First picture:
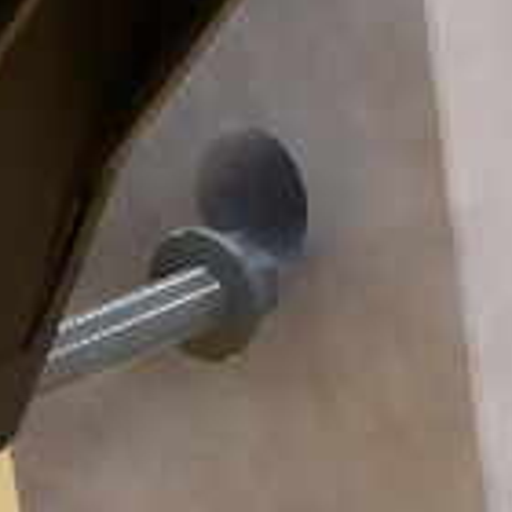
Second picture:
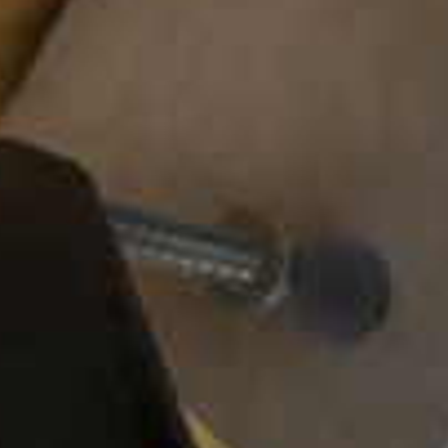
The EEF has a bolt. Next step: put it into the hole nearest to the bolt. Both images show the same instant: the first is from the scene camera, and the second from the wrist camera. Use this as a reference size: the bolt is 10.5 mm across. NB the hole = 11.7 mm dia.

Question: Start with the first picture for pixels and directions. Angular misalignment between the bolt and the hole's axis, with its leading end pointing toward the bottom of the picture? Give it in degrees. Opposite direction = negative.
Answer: -4
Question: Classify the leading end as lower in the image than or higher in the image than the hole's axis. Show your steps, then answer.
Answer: Leading end at (249, 276), hole at (251, 198)
Gap along the axis ≈ 2.9 mm
Pushed straight in, it lands at (274, 268)
Its miss has a component of 73.4 px toward the bottom of the picture
Scale that way ≈ 12.87 px/mm
Offset = 73.4 / 12.87 = 5.7 mm
=> lower
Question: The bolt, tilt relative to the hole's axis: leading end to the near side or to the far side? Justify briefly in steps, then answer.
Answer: Leading end at (249, 276)
20 mm back along its center line: (82, 347)
If it were straight, that would be at (66, 333)
The difference has a component of 10.5 px to the near side
At about 9.17 px/mm, that's 10.5 / 9.17 = 1.1 mm
Its tail end leans asin(1.1 / 20) = 3° that way, so its leading end points to the far side
=> far side
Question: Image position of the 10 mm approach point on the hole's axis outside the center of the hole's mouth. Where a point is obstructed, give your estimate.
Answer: (162, 225)
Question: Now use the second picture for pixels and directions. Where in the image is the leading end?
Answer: (280, 268)
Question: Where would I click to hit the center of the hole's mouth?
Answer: (339, 289)
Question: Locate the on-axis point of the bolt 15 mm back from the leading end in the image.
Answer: (182, 244)
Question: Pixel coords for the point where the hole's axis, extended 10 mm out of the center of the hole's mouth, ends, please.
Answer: (284, 270)
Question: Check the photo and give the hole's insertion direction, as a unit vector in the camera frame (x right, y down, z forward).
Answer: [0.66, 0.37, 0.65]
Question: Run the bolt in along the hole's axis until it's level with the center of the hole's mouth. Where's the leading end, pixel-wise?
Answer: (295, 273)
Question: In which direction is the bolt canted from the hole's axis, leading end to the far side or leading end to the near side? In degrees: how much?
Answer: 4° to the near side
